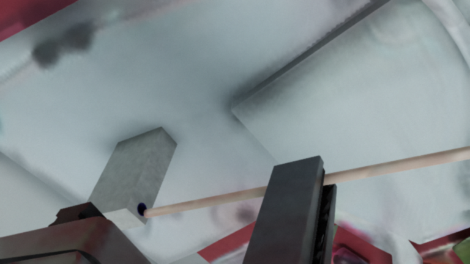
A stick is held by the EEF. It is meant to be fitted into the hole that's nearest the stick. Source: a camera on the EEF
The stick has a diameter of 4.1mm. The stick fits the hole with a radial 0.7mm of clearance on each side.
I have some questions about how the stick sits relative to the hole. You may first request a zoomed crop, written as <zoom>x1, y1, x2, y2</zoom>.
<zoom>100, 164, 200, 264</zoom>
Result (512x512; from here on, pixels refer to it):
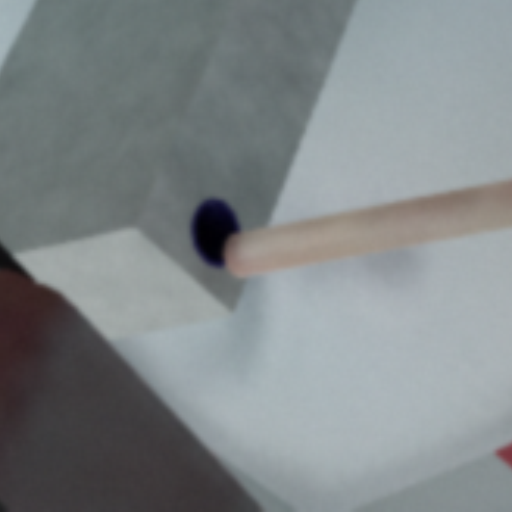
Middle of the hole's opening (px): (216, 232)
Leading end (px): (236, 255)
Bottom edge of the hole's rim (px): (221, 261)
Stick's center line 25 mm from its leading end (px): (440, 216)
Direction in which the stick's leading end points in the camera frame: [-0.83, 0.23, 0.50]
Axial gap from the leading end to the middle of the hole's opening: 1.8 mm
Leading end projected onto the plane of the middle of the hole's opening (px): (222, 258)
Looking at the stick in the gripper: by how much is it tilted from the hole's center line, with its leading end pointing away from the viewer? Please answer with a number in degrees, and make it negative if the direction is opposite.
0
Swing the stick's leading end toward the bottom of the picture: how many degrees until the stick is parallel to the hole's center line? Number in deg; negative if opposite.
+1
